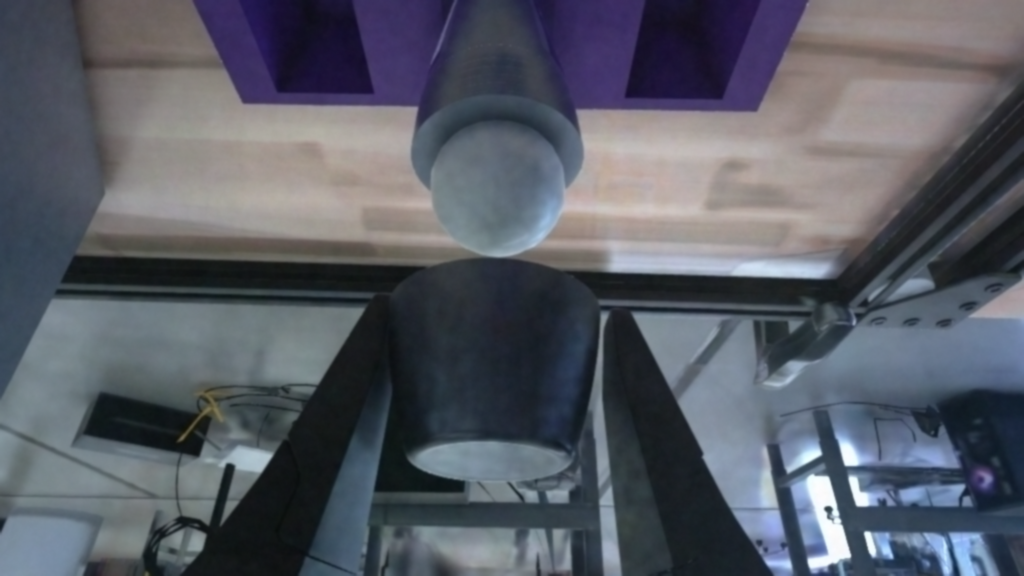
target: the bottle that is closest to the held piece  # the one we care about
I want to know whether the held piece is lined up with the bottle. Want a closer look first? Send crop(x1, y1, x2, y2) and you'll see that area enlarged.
crop(300, 140, 660, 500)
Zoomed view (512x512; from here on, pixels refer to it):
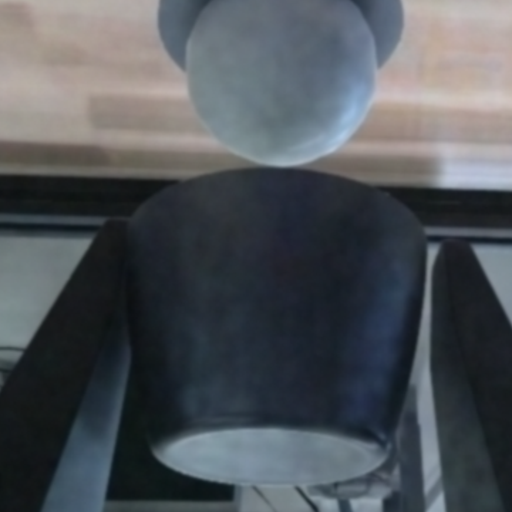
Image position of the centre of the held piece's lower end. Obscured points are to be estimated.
(276, 250)
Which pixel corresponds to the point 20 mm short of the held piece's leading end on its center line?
(271, 378)
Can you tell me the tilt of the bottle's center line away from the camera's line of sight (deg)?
54
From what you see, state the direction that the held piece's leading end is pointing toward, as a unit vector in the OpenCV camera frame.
[0.02, -0.85, 0.52]
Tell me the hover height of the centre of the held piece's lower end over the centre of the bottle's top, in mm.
20.6
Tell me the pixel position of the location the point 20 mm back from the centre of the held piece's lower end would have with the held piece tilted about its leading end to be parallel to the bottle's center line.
(272, 377)
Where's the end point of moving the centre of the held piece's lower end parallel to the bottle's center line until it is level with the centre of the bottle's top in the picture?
(280, 141)
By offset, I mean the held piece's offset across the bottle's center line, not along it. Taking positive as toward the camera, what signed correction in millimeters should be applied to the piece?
-1.6 mm
